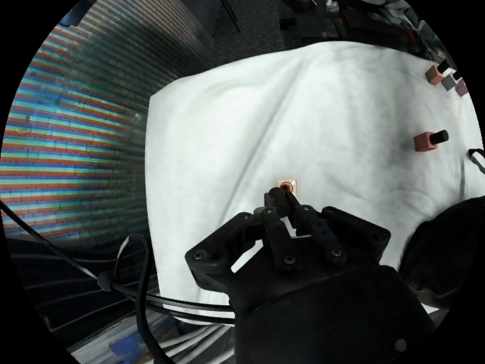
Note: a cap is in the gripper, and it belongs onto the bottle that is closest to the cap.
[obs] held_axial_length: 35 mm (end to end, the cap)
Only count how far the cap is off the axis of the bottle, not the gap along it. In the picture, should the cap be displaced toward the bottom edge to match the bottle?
No
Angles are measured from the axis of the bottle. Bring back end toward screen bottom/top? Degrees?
Toward screen top, 23°
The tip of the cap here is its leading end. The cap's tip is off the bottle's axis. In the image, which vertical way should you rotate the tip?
Down
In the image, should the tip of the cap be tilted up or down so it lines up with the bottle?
down
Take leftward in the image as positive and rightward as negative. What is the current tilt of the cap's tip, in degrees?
17°
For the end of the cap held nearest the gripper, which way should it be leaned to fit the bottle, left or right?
left
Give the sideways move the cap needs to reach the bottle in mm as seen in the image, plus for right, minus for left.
+8 mm
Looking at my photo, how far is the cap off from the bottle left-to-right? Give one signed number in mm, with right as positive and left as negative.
-8 mm
